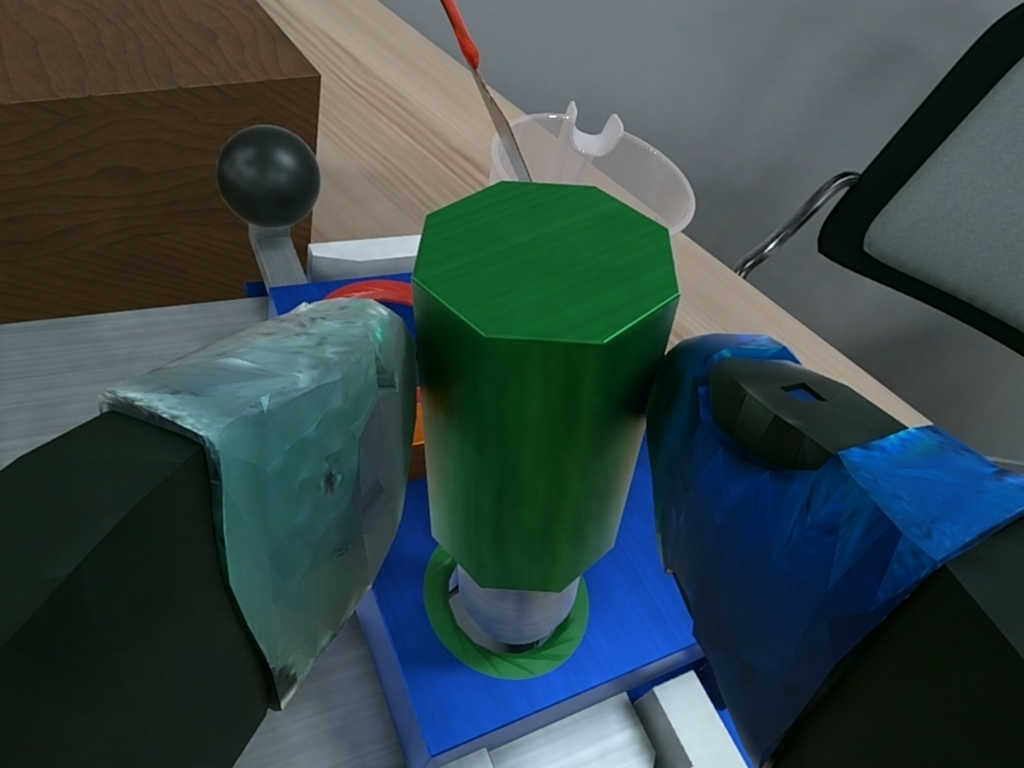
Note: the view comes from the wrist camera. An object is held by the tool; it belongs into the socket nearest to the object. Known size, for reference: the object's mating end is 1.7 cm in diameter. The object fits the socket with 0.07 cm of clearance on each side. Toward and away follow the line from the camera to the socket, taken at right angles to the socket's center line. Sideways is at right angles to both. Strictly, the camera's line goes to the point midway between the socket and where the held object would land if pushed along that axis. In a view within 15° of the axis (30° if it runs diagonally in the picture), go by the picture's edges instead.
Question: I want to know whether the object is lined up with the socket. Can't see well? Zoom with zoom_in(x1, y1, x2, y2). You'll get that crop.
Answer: zoom_in(280, 158, 890, 768)
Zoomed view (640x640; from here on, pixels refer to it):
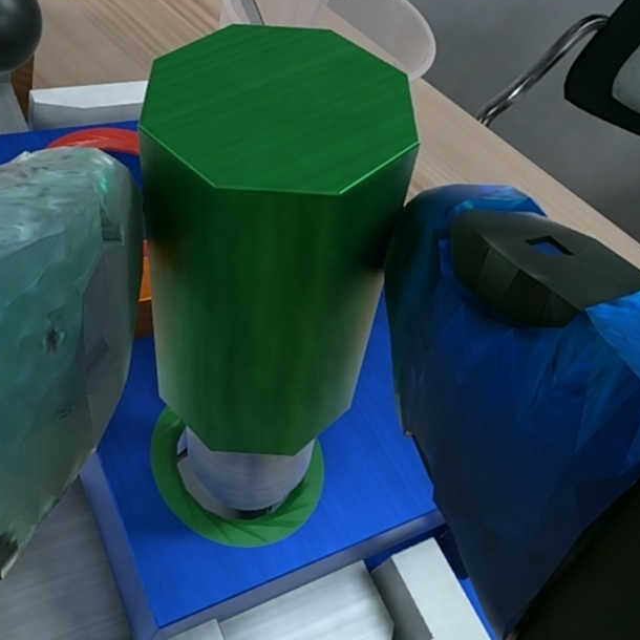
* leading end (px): (247, 461)
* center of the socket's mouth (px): (239, 455)
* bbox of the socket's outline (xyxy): [175, 397, 301, 521]
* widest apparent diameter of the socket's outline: 133 px
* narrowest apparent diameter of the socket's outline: 118 px
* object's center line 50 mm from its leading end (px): (269, 214)
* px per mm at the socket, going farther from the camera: 6.0
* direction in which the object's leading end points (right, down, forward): [-0.04, 0.68, 0.73]
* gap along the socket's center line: 6 mm
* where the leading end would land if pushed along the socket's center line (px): (237, 479)
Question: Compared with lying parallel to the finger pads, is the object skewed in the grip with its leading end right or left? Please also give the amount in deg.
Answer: right, 1°
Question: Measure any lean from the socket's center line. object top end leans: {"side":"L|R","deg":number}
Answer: {"side":"L","deg":12}
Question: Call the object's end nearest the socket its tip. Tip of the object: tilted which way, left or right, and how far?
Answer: 12° to the right
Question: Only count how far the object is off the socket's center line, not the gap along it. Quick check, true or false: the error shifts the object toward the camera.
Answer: True
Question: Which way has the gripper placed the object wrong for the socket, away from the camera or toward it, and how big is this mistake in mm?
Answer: Toward the camera, 3 mm.
